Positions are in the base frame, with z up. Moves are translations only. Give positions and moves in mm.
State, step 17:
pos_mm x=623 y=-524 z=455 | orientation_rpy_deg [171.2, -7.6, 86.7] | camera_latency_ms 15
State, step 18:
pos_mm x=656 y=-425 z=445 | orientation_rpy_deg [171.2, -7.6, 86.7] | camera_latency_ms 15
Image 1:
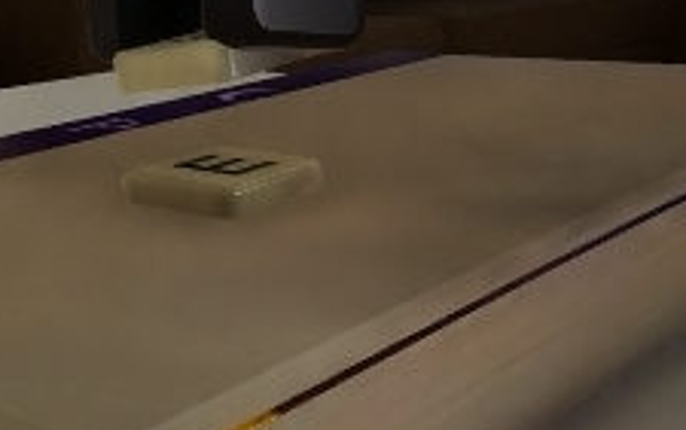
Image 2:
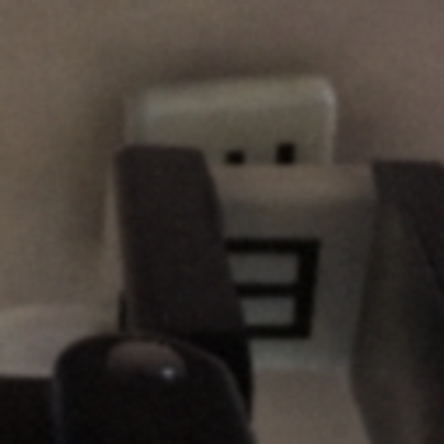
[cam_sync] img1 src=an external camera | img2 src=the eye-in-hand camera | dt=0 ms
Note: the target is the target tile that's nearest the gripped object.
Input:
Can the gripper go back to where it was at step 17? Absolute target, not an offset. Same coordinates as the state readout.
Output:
x=623 y=-524 z=455
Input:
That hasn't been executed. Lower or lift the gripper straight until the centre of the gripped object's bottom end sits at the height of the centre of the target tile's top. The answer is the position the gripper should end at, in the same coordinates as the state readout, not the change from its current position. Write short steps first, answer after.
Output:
Now at x=656 y=-425 z=445
Move by x=0 y=0 z=-11
x: 656 + 0 = 656
y: -425 + 0 = -425
z: 445 - 11 = 434
=> x=656 y=-425 z=434
